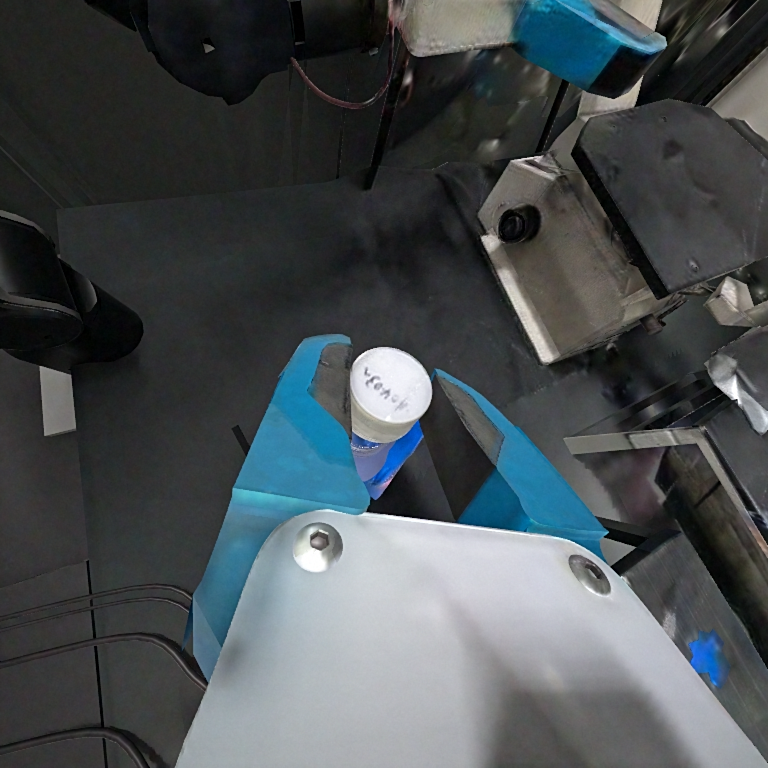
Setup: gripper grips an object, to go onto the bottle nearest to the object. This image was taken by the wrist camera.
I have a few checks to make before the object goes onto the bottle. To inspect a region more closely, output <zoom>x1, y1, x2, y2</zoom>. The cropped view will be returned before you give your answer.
<zoom>290, 340, 420, 470</zoom>
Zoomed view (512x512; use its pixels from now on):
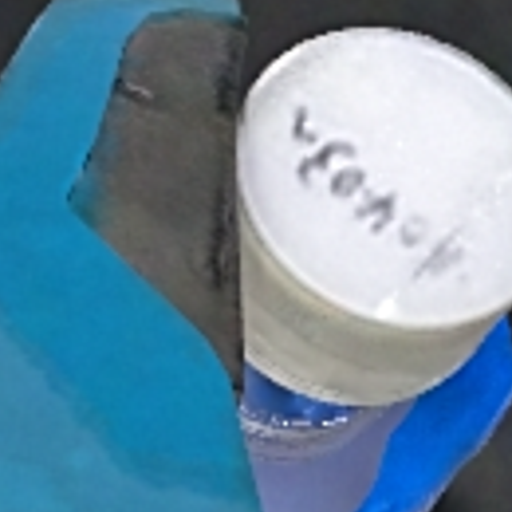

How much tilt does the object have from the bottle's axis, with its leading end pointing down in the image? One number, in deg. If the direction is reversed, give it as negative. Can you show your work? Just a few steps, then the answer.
Leading end at (349, 253)
20 mm back along its center line: (394, 181)
If it were straight, that would be at (373, 220)
The difference has a component of 42.0 px up in the image
At about 8.57 px/mm, that's 42.0 / 8.57 = 4.9 mm
Its tail end leans asin(4.9 / 20) = 14° that way, so its leading end points down in the image
Answer: 14

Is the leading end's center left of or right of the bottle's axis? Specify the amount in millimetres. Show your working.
Leading end at (349, 253), bottle at (302, 312)
Gap along the axis ≈ 15.7 mm
Pushed straight on, it lands at (334, 272)
Its miss has a component of 31.0 px right
Scale that way ≈ 6.99 px/mm
Offset = 31.0 / 6.99 = 4.4 mm
Answer: Right, 4.4 mm

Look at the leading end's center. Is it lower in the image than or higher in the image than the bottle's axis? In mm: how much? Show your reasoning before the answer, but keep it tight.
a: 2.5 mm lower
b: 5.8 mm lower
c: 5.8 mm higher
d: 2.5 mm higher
Leading end at (349, 253), bottle at (302, 312)
Gap along the axis ≈ 15.7 mm
Pushed straight on, it lands at (334, 272)
Its miss has a component of 40.4 px up in the image
Scale that way ≈ 6.98 px/mm
Offset = 40.4 / 6.98 = 5.8 mm
Answer: c

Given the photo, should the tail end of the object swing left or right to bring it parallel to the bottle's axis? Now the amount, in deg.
Left, 7°

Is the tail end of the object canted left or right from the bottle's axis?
Right
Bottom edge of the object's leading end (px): (359, 406)
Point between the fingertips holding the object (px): (381, 131)
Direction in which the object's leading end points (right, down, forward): [-0.28, 0.47, 0.84]
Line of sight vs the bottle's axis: 9°
